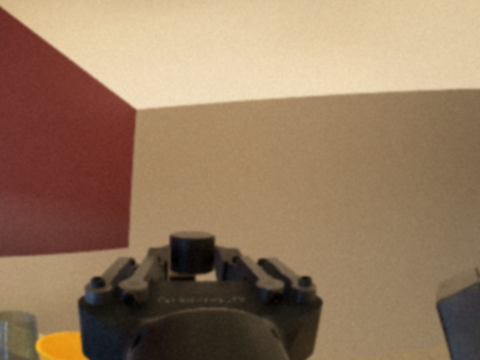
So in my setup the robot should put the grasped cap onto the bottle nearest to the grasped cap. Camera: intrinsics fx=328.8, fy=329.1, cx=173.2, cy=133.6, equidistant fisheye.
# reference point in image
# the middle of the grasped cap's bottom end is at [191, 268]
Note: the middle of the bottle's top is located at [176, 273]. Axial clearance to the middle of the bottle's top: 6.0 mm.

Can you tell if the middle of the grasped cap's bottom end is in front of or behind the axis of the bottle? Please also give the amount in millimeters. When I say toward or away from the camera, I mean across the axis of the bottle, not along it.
Hard to tell from this view: probably between 24.0 mm in front and 2.0 mm behind. I'd look again from closer, or from another side.

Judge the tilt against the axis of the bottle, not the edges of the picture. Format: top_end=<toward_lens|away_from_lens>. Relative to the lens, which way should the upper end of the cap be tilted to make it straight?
top_end=away_from_lens

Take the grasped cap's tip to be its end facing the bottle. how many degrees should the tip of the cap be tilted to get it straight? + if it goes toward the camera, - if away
+8°
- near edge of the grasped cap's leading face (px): [192, 274]
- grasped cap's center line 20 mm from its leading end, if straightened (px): [192, 239]
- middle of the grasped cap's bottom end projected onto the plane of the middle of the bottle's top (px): [191, 276]
